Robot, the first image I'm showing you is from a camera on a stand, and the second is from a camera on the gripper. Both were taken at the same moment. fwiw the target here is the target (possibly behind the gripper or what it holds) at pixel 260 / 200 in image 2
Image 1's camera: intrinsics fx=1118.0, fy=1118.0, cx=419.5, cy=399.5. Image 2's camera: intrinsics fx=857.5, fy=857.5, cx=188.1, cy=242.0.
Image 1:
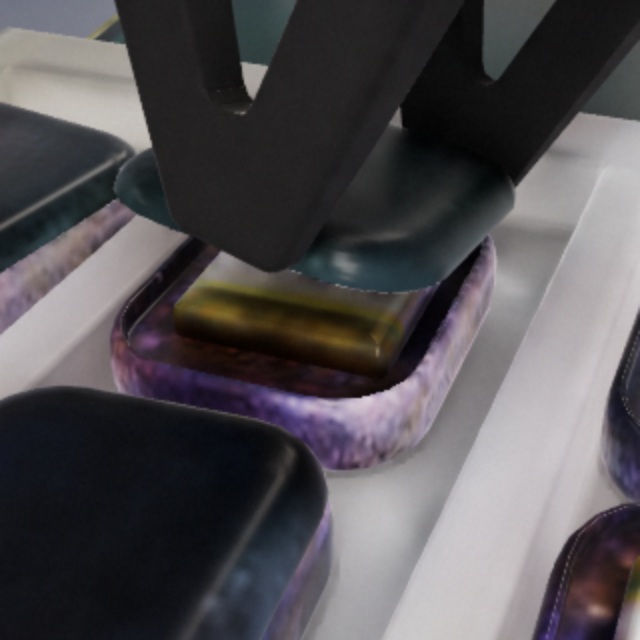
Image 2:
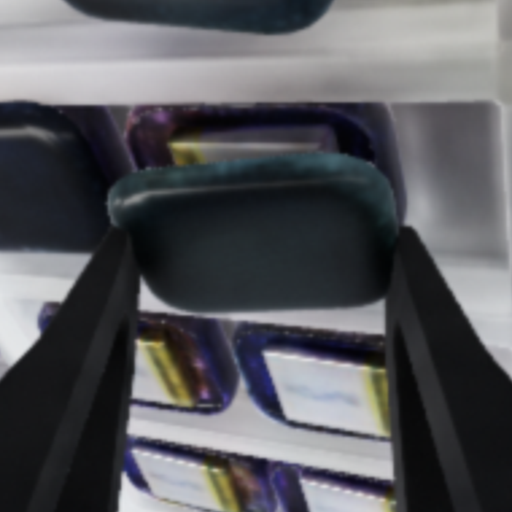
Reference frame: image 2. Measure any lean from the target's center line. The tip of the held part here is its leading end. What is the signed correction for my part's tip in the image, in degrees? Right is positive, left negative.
13°

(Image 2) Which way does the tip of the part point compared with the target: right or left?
Left

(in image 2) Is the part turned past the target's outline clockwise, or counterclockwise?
clockwise

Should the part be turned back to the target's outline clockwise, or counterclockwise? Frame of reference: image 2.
counterclockwise

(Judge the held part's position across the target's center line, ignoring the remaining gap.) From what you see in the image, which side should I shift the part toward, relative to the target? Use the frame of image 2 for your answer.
The left

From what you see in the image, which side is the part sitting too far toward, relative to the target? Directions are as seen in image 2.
The right
